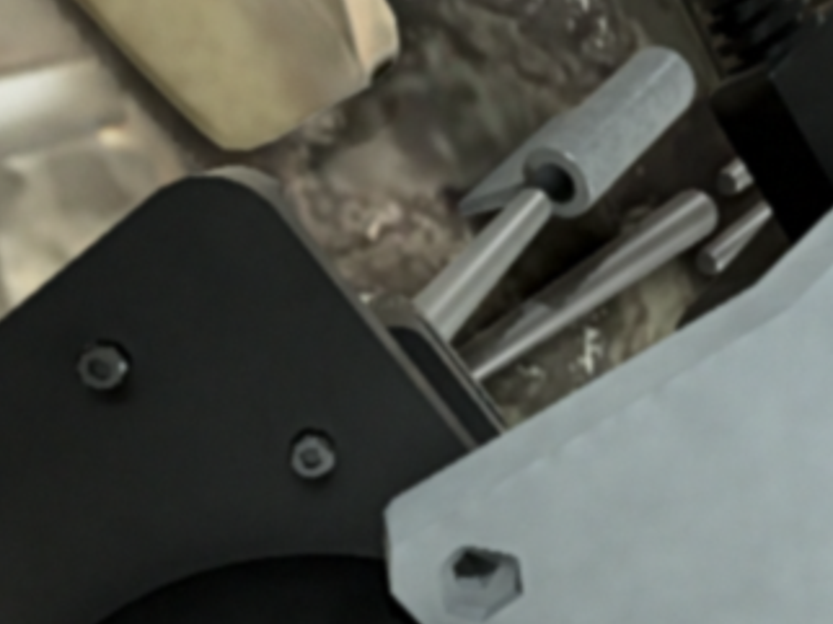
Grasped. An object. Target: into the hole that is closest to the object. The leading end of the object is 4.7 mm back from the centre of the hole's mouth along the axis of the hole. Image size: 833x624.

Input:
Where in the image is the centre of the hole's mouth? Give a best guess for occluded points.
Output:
[555, 183]
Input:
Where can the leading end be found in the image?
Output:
[536, 202]
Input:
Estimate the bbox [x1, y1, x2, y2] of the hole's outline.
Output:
[535, 162, 575, 203]
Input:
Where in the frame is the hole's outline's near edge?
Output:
[567, 171]
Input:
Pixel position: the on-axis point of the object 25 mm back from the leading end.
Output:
[490, 253]
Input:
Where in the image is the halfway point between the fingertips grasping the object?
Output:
[343, 422]
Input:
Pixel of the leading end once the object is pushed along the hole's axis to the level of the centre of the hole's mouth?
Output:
[546, 193]
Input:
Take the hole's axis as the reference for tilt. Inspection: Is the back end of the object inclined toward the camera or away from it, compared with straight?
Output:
The back end is inclined 7° toward the camera.
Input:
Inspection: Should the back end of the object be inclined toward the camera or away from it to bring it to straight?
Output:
The back end should be inclined 7° away from the camera.
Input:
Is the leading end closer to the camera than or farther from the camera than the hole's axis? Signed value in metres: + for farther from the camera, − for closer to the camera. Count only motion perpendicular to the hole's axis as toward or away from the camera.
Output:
0.0056
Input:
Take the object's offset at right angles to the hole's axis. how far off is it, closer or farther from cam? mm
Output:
farther, 5.6 mm
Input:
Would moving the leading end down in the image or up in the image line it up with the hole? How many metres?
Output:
0.0001 m up
